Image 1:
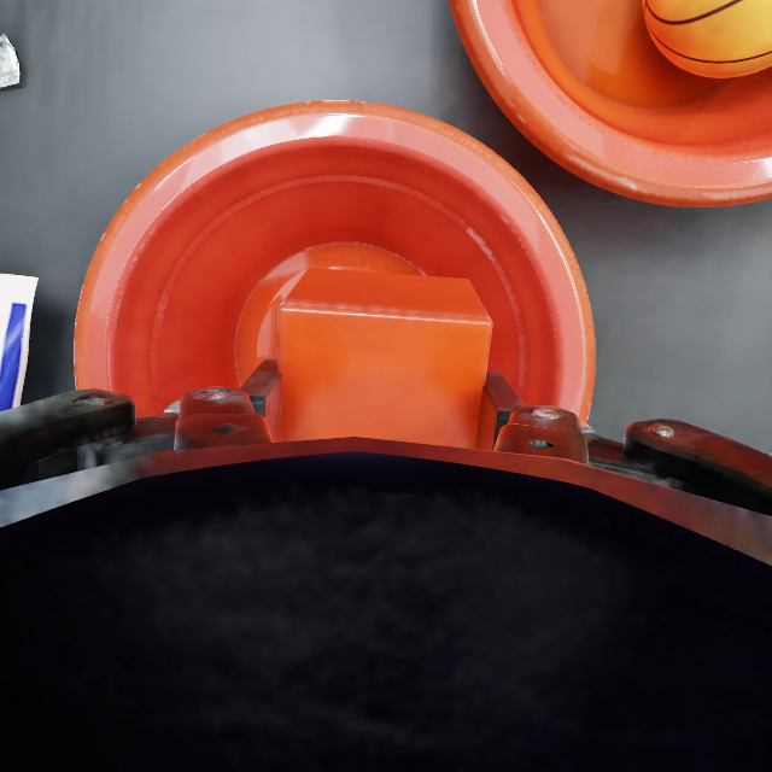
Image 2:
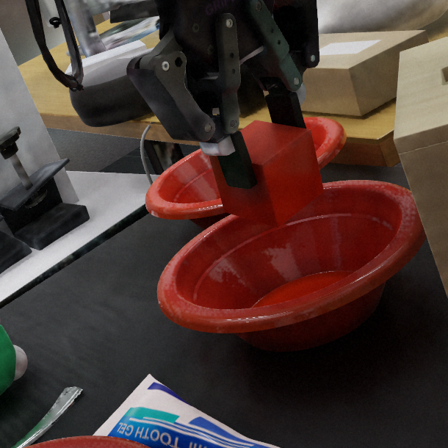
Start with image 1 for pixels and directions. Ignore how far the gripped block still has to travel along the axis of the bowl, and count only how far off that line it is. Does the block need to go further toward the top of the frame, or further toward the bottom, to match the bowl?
Further toward the bottom

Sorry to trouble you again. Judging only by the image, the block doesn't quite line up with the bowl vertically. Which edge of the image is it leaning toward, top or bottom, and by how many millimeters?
Top, 11 mm

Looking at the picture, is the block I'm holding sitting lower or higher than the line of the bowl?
higher

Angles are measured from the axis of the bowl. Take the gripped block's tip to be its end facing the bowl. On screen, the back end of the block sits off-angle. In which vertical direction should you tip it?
Up

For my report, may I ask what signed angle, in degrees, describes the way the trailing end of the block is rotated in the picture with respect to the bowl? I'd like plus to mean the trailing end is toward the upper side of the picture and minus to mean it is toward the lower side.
-11°

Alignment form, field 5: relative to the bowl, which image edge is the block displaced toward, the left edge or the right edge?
Right edge

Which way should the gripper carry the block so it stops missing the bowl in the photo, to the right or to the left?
It should carry it to the left.

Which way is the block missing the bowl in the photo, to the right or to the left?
It's missing it to the right.
